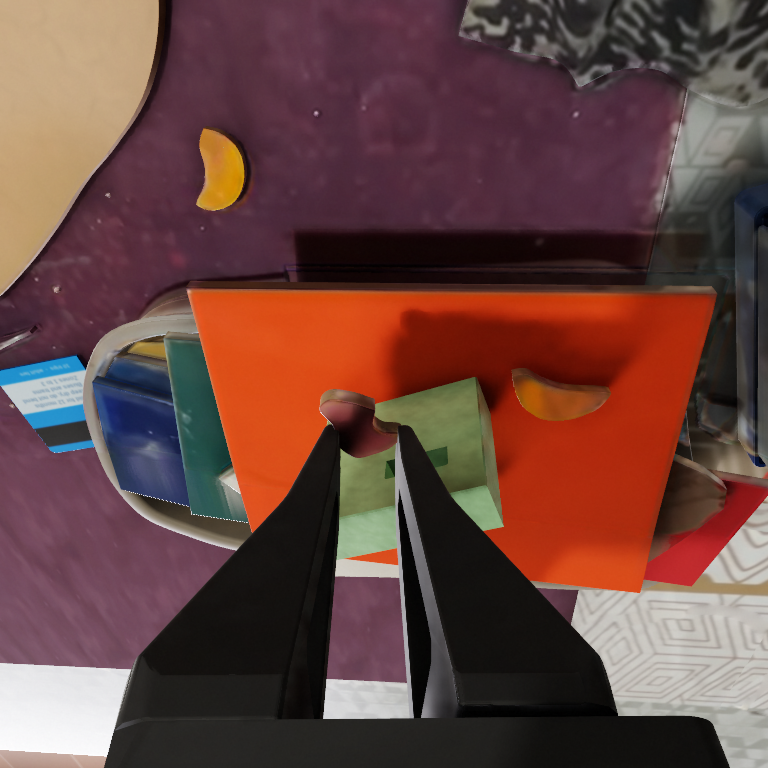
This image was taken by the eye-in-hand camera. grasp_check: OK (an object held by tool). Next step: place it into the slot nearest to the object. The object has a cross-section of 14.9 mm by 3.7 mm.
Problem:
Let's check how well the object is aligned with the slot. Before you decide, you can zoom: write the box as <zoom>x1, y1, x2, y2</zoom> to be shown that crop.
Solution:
<zoom>240, 350, 580, 690</zoom>
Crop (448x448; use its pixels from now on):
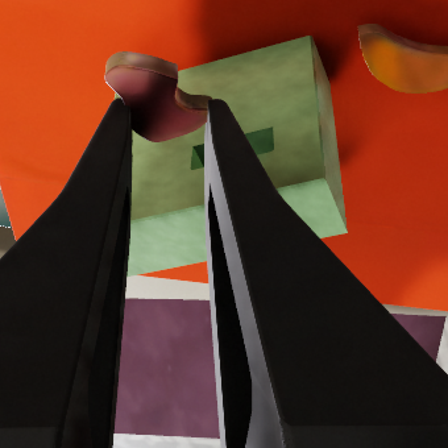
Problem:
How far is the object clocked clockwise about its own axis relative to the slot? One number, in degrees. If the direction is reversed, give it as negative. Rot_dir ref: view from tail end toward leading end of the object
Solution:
-0.8
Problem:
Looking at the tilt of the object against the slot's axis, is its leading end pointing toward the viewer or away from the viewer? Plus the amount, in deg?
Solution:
away, 7.1 deg
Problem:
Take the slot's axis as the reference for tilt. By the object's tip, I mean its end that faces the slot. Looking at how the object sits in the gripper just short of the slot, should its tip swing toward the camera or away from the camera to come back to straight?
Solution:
Its tip should swing 7.1° toward the camera.
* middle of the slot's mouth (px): [231, 148]
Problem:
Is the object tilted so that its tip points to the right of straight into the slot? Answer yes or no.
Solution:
yes
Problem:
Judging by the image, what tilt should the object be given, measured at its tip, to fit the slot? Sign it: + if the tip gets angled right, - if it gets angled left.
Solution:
-10.4°
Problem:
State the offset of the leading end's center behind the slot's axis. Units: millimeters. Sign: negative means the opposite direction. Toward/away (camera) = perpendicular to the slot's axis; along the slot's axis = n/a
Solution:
-13
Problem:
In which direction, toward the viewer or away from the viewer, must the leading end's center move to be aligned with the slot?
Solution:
away
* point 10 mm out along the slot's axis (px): [215, 114]
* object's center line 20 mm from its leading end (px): [124, 63]
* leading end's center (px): [183, 128]
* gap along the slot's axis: 21 mm
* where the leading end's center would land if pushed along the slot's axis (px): [223, 203]
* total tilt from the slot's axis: 12.6 deg
